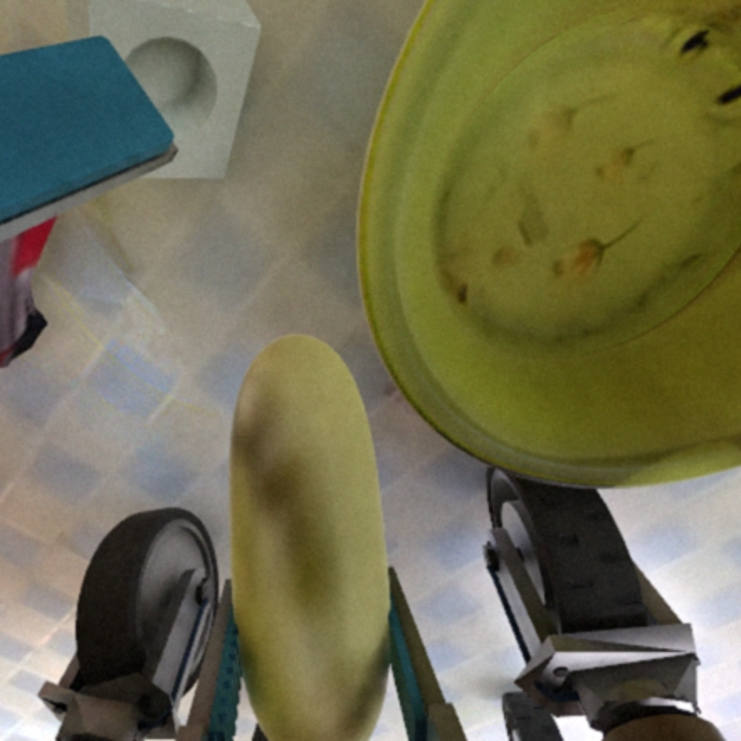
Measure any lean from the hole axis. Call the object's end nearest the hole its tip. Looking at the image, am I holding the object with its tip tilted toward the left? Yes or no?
No

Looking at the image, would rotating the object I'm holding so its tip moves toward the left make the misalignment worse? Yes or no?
No

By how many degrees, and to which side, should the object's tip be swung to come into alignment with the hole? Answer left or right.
22 degrees, left
